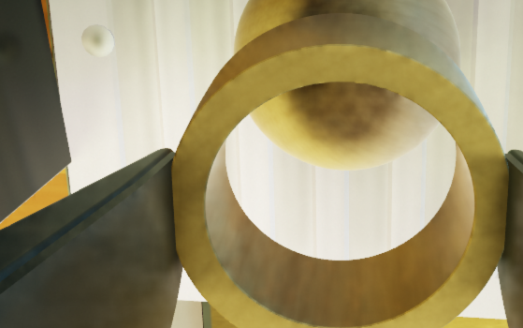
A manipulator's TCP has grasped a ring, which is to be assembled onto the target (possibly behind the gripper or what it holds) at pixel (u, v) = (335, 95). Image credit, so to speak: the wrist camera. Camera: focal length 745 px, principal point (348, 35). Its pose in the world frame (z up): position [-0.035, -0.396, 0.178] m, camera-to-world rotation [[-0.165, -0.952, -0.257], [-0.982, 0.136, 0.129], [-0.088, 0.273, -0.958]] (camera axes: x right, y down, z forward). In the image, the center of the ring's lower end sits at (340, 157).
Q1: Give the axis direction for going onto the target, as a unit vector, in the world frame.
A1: [0.00, 0.00, -1.00]

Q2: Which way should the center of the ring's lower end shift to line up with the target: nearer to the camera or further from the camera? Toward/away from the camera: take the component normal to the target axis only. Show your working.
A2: Leading end at (340, 157), target at (335, 95)
Gap along the axis ≈ 14.2 mm
Pushed straight on, it lands at (349, 118)
Its miss has a component of 18.1 px further from the camera
Scale that way ≈ 5.96 px/mm
Offset = 18.1 / 5.96 = 3.0 mm
Answer: nearer

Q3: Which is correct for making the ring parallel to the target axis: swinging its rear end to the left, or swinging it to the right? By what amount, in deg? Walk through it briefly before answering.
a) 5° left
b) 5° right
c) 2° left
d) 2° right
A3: Leading end at (340, 157)
10 mm back along its center line: (340, 190)
If it were straight, that would be at (332, 191)
The difference has a component of 6.8 px to the right
At about 7.96 px/mm, that's 6.8 / 7.96 = 0.9 mm
Its rear end leans asin(0.9 / 10) = 5° that way, so its leading end points to the left
Answer: a

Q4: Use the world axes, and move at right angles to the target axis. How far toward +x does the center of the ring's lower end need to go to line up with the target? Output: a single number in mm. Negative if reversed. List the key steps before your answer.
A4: Move to the right ≈ -3.1 mm, along [-0.40, -0.92, 0.00]
Move further from the camera ≈ -3.0 mm, along [-0.92, 0.40, 0.00]
x: -3.1 × -0.4 + -3.0 × -0.92 = 4.0 mm
Answer: 4.0

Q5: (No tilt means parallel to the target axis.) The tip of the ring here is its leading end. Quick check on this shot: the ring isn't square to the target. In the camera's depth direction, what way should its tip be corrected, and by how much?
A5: Toward the camera, 2°

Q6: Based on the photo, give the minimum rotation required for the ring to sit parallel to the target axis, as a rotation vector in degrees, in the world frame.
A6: [-5, 0, 0]

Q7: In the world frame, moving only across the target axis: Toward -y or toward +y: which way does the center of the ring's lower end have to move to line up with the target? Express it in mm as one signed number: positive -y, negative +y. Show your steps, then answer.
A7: Move to the right ≈ -3.1 mm, along [-0.40, -0.92, 0.00]
Move further from the camera ≈ -3.0 mm, along [-0.92, 0.40, 0.00]
y: -3.1 × -0.92 + -3.0 × 0.4 = 1.7 mm
Answer: -1.7

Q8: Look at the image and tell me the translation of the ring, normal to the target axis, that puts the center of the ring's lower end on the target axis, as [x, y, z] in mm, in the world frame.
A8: [4.0, 1.6, 0.0]

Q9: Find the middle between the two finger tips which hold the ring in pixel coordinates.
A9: (332, 173)

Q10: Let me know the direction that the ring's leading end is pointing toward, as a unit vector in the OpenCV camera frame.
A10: [-0.01, -0.25, 0.97]

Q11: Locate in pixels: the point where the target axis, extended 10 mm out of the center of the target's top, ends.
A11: (327, 120)

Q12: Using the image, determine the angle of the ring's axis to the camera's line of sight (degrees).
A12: 24

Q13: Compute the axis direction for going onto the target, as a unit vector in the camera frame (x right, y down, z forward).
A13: [0.09, -0.27, 0.96]
